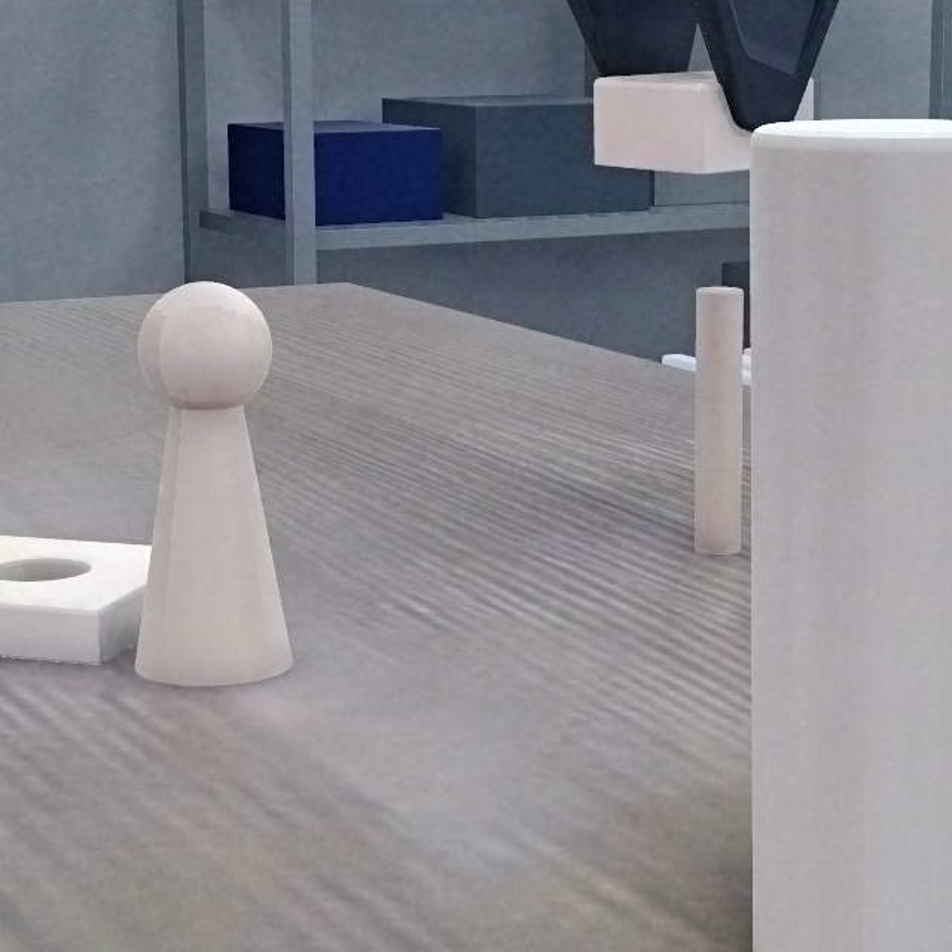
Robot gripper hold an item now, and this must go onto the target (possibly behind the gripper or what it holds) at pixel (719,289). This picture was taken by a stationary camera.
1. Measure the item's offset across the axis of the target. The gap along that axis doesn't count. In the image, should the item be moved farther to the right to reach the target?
Yes
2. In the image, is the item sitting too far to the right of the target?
No
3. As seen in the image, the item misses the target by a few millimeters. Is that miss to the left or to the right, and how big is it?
To the left, 3.1 mm
